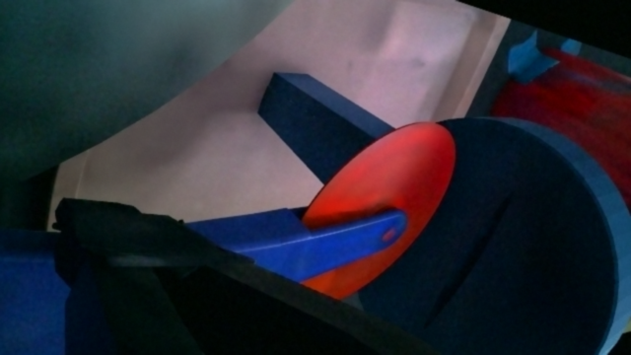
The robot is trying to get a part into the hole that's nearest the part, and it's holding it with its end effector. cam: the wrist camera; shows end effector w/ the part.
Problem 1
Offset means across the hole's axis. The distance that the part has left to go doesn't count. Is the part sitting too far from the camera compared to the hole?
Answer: Yes
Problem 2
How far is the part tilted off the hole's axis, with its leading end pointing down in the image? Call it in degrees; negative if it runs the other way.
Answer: 3
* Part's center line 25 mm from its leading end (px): [383, 216]
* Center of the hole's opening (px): [466, 263]
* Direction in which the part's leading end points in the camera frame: [0.67, -0.03, 0.74]
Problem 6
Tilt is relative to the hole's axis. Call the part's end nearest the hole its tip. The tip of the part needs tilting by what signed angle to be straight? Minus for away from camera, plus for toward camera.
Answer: -2°
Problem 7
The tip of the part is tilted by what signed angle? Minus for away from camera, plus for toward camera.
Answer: +2°
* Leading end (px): [434, 210]
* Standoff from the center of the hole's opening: 6.8 mm
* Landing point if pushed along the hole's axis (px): [446, 207]
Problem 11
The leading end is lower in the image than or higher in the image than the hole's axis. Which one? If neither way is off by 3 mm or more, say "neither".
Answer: Higher
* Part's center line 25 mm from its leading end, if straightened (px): [387, 220]
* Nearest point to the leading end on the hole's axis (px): [455, 267]
